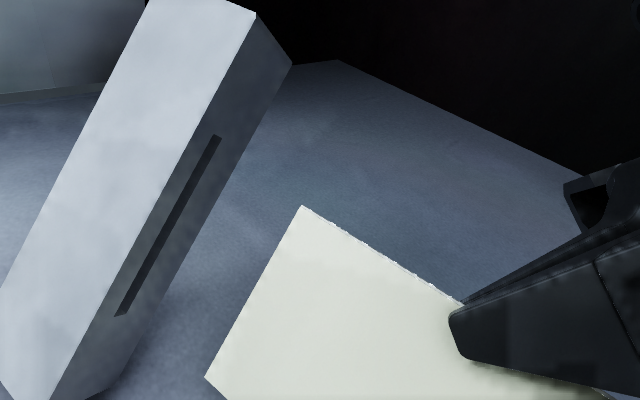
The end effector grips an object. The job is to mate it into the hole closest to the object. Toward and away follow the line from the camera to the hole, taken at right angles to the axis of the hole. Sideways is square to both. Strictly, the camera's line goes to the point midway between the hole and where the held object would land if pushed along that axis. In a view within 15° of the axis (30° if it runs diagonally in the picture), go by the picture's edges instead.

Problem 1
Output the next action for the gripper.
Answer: Move the object 11 mm toward the camera. Then guide it straight in.

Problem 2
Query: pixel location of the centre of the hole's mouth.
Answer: (168,227)

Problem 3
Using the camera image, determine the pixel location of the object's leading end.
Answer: (252,291)

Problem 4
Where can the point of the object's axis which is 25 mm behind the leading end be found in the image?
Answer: (313,338)

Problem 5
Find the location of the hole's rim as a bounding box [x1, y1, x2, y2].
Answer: [113, 133, 222, 317]

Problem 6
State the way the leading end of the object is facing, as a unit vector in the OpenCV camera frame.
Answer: [-0.81, -0.49, 0.32]

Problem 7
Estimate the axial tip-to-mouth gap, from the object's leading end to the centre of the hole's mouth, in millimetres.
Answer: 34 mm

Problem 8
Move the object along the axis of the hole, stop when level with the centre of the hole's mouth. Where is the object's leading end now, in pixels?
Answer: (183,238)
